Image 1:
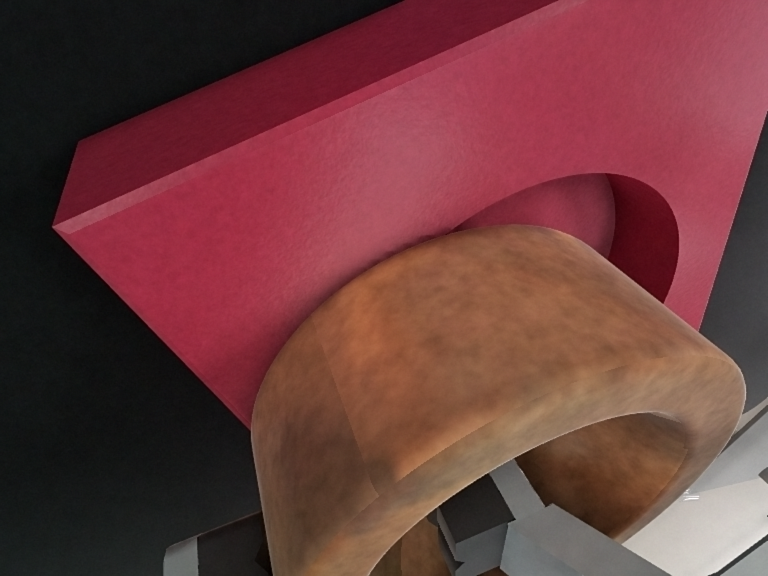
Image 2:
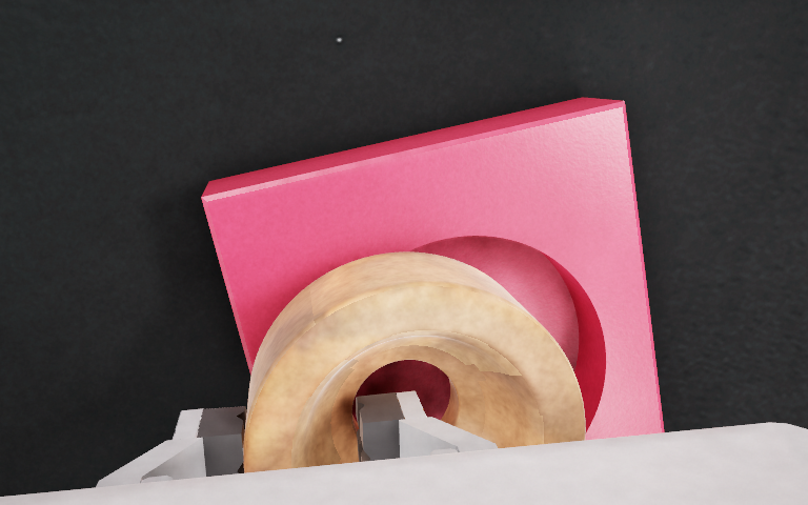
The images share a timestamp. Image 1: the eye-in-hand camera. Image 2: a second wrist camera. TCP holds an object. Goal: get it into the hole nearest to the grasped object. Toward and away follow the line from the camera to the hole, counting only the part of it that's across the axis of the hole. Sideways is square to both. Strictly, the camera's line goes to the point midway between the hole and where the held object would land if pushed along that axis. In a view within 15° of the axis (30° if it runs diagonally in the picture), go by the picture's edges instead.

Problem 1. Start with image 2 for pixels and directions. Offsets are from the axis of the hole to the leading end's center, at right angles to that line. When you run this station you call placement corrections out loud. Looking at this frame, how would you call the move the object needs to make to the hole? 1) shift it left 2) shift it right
2
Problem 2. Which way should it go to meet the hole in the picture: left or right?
Right
